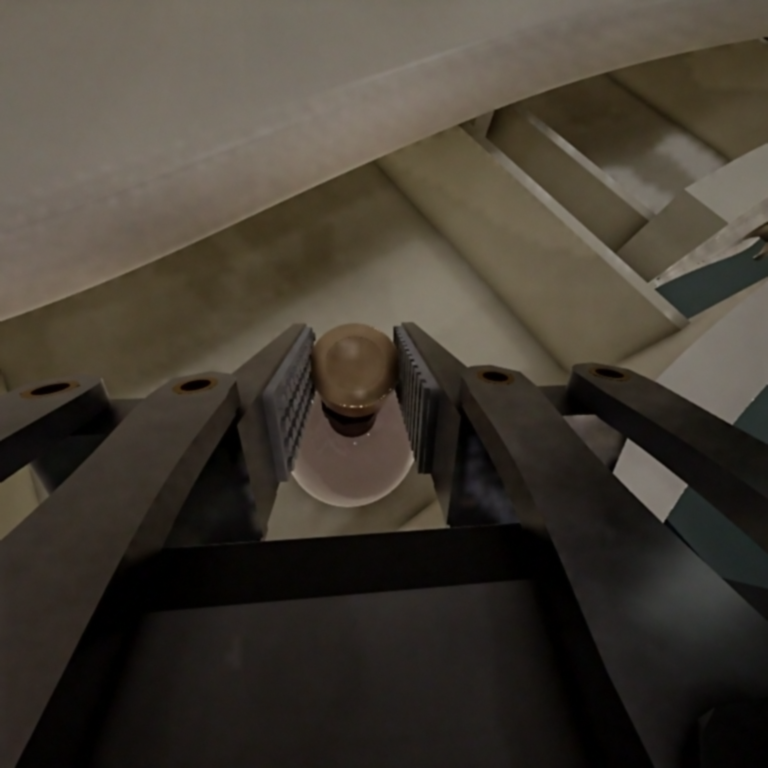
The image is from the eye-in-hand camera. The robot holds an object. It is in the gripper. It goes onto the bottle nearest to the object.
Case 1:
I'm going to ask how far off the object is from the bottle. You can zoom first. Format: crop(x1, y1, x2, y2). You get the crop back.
crop(270, 320, 410, 460)
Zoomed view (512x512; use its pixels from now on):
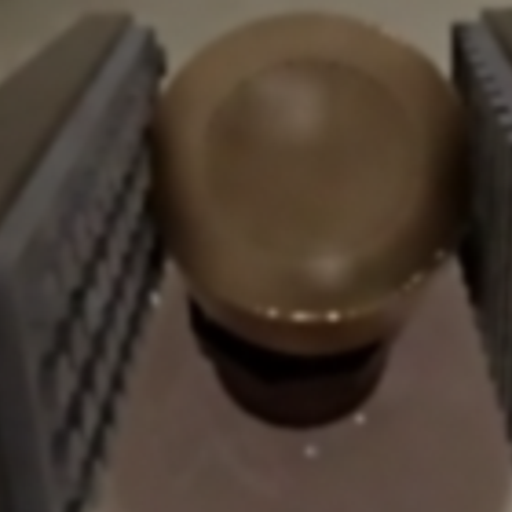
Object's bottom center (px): (315, 212)
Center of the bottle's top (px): (298, 269)
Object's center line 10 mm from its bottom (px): (312, 175)
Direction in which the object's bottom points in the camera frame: [-0.07, 0.31, 0.95]
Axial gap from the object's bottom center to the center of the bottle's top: 0.0034 m
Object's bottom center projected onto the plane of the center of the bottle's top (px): (314, 224)

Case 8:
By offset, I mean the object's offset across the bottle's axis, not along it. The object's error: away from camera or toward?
Away from the camera.

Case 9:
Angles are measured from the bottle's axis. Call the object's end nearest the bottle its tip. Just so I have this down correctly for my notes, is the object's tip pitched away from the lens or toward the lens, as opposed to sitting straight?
Away

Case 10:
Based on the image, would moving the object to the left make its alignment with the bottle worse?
No
